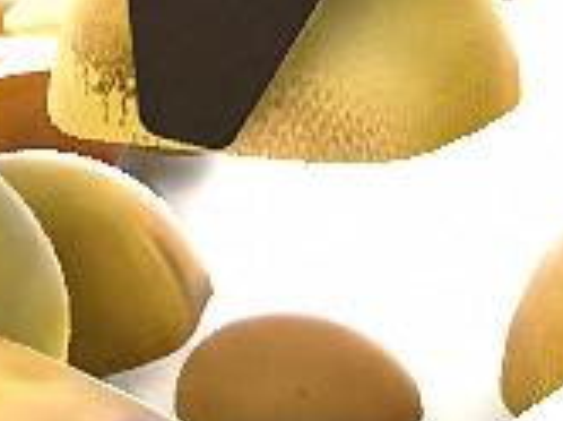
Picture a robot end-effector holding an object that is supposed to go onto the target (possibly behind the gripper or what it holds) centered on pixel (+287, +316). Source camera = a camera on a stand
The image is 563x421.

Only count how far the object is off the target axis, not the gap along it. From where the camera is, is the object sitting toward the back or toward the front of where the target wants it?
front
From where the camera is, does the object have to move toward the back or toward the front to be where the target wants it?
back
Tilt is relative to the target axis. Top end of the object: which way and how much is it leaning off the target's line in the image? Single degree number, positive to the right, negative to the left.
5°
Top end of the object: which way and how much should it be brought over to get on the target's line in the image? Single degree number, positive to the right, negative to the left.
-5°
